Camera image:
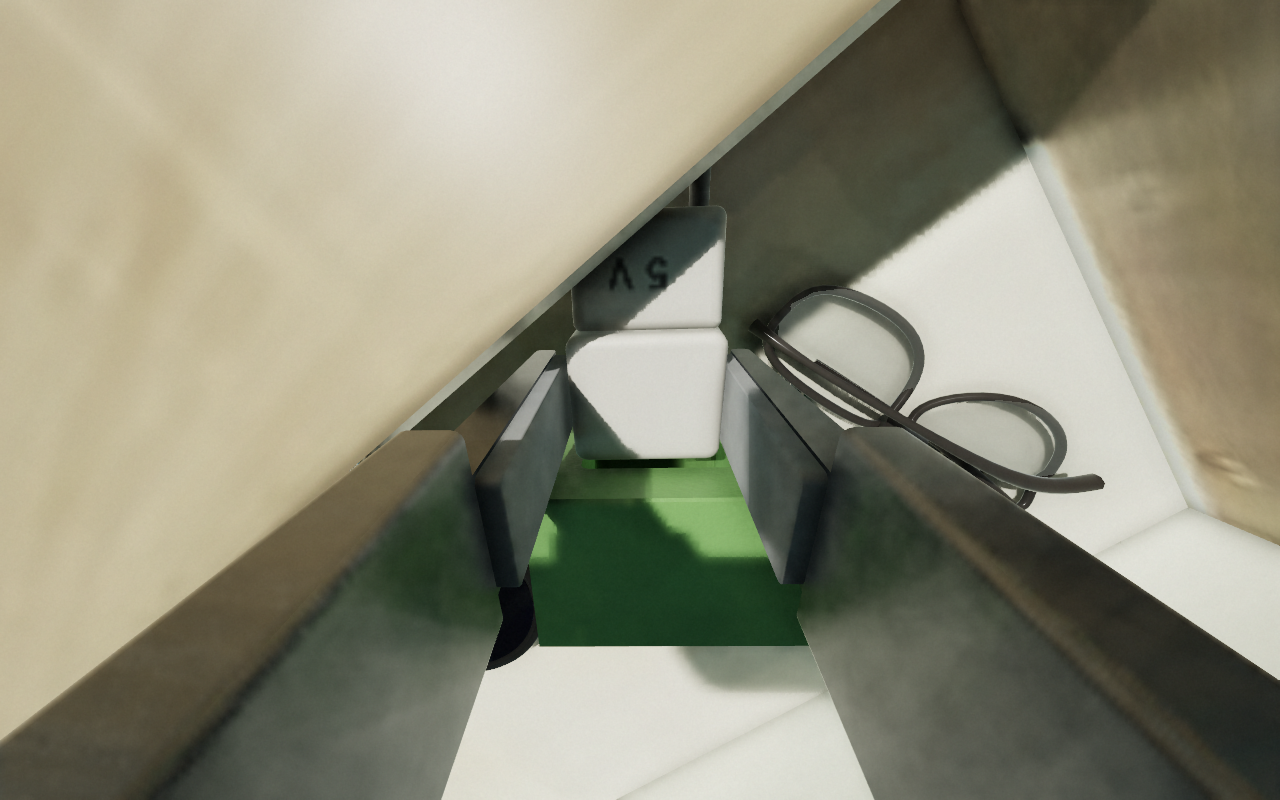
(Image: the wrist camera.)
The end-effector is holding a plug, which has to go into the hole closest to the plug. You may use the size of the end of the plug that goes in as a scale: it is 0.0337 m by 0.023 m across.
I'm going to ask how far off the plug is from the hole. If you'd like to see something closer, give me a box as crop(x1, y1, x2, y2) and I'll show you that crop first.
crop(500, 230, 920, 650)
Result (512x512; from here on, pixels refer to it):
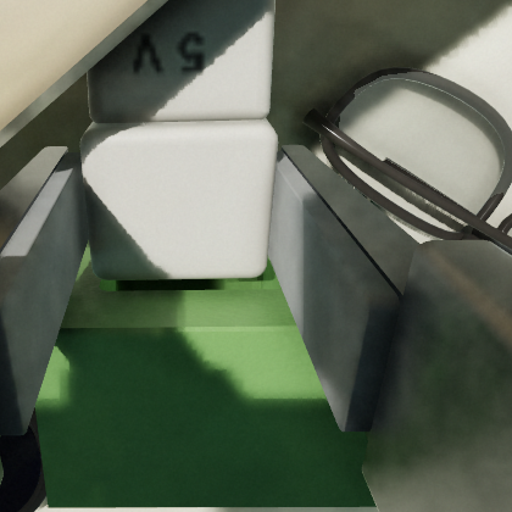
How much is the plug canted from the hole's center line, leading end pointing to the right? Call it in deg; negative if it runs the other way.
0
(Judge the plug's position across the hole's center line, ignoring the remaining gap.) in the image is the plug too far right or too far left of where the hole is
too far left
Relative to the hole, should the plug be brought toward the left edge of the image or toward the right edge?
It should be brought toward the right edge.
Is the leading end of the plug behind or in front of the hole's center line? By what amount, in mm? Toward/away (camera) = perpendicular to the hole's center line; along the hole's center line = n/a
3 mm in front
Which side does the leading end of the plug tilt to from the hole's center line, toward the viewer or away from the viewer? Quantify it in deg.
7° away
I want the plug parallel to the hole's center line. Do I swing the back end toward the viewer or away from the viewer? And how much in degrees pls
7° away
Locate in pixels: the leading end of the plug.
[179, 252]
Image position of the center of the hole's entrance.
[189, 262]
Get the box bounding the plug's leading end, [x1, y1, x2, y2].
[93, 227, 265, 284]
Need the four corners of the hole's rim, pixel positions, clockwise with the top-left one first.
[114, 241], [262, 239], [287, 289], [97, 291]
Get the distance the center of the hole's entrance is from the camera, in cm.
10.2 cm
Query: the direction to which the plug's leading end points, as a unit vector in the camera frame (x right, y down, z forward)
[0.03, 0.91, 0.41]
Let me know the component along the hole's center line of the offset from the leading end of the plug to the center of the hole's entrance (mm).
4
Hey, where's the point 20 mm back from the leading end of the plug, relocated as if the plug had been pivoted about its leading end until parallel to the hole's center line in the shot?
[178, 159]
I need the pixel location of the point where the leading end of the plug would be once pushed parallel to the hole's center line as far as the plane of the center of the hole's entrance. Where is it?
[179, 268]
